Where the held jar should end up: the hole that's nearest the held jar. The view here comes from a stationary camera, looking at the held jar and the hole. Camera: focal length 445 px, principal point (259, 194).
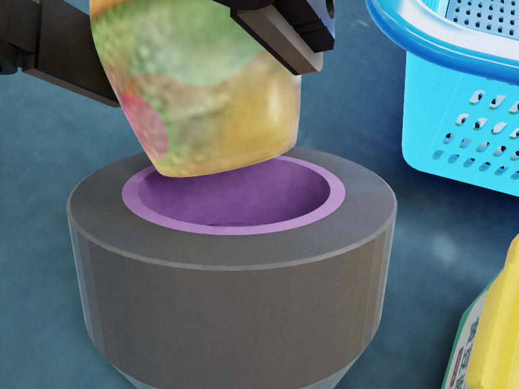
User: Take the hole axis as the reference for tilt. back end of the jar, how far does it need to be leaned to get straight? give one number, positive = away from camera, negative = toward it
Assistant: -7.8°
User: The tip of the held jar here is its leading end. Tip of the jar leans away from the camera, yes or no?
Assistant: No
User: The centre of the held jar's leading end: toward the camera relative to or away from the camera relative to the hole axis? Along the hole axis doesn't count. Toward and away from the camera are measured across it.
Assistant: Away
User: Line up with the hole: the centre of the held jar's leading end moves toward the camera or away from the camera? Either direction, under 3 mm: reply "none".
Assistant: Toward
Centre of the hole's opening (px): (235, 184)
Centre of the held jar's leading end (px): (228, 157)
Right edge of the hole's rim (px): (328, 183)
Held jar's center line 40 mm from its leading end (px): (198, 27)
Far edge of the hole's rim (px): (234, 155)
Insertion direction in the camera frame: [-0.01, 0.92, 0.39]
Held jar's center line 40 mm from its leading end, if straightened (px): (226, 23)
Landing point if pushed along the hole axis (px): (228, 179)
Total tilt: 14.2 degrees
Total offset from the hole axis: 4.8 mm
